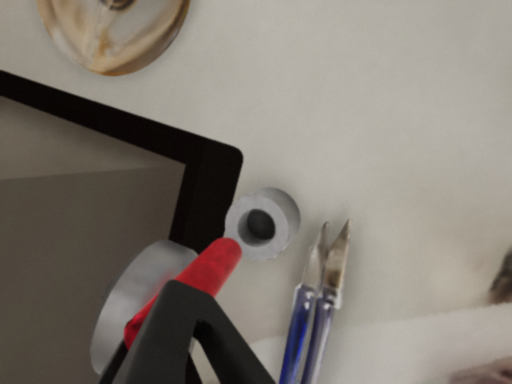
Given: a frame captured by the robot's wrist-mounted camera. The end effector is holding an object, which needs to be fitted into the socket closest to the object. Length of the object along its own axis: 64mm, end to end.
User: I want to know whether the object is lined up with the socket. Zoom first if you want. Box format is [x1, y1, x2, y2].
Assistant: [140, 160, 320, 340]
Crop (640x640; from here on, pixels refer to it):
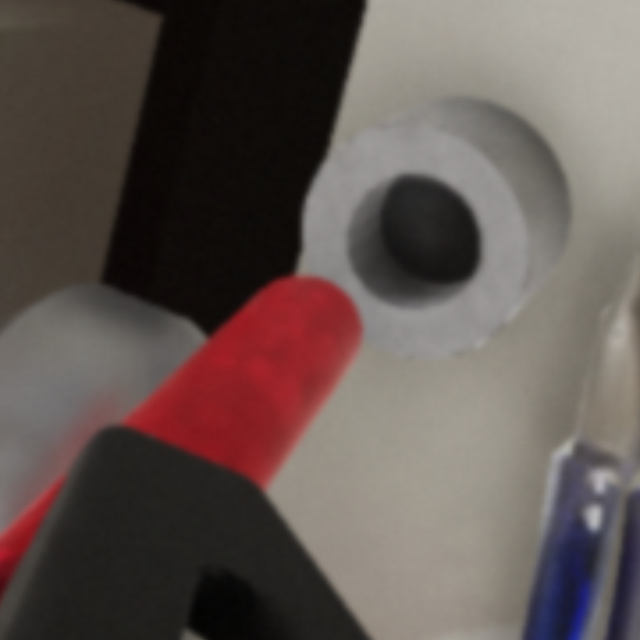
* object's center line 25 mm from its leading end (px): (216, 432)
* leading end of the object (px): (304, 330)
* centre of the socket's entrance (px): (412, 242)
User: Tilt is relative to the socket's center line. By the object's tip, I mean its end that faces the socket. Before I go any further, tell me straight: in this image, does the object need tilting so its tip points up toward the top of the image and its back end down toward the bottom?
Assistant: No
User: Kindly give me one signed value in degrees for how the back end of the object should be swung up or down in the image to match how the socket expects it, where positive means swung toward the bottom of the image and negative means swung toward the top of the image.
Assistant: -4°
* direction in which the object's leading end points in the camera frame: [0.25, -0.24, 0.94]
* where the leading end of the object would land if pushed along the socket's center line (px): (405, 255)
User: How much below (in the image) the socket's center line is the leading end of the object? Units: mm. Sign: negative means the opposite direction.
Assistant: 2
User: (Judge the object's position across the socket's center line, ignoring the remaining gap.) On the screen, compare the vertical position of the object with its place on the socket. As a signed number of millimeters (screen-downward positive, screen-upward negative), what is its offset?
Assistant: +2 mm
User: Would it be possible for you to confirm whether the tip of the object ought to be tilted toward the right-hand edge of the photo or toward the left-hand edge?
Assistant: It ought to be tilted toward the right-hand edge.
